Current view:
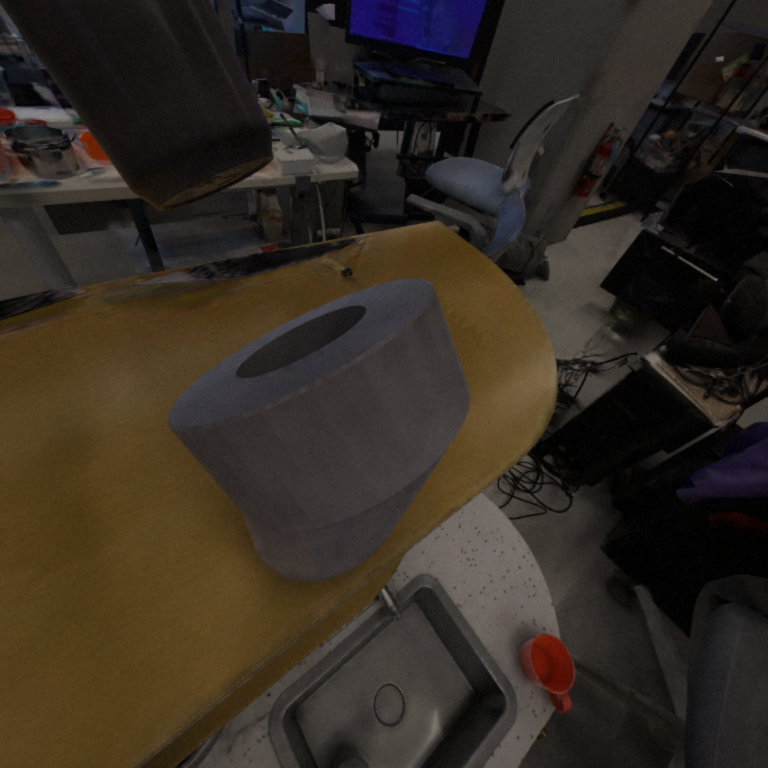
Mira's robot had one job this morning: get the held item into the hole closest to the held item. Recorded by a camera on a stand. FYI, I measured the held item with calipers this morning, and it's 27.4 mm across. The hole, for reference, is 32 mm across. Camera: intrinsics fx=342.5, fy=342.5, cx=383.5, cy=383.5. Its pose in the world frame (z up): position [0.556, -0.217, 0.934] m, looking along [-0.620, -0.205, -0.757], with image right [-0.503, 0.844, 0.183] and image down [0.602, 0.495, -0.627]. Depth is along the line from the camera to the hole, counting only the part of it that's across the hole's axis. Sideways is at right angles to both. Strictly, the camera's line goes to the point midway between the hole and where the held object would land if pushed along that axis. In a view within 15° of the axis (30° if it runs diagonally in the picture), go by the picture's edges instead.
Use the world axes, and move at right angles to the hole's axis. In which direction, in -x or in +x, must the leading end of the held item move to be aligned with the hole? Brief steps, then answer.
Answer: Move right ≈ -0.5 mm, along [-0.81, 0.46, 0.36]
Move away from the camera ≈ -2.1 mm, along [-0.58, -0.60, -0.55]
x: -0.5 × -0.81 + -2.1 × -0.58 = 1.6 mm
=> +x
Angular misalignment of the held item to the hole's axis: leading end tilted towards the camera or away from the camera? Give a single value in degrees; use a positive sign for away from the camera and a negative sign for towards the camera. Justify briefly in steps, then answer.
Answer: Leading end at (217, 184)
20 mm back along its center line: (141, 52)
If it were straight, that would be at (146, 57)
The difference has a component of 7.3 px towards the camera
At about 3.91 px/mm, that's 7.3 / 3.91 = 1.9 mm
Its rear end leans asin(1.9 / 20) = 5° that way, so its leading end points away from the camera
=> 5
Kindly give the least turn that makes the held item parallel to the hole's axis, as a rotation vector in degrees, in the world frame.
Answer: [4, -3, -2]
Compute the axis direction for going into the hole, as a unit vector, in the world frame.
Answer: [0.04, 0.65, -0.76]
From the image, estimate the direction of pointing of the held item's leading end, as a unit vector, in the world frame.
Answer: [-0.03, 0.60, -0.80]
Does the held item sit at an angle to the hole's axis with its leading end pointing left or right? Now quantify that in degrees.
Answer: right, 1 degree
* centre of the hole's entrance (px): (301, 338)
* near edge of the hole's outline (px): (310, 354)
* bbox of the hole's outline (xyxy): [236, 305, 366, 378]
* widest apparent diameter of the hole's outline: 146 px
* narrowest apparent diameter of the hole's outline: 31 px
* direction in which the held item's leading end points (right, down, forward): [0.38, 0.78, 0.50]
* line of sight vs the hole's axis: 78 degrees
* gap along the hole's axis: 32.8 mm
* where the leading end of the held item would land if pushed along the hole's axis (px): (302, 335)
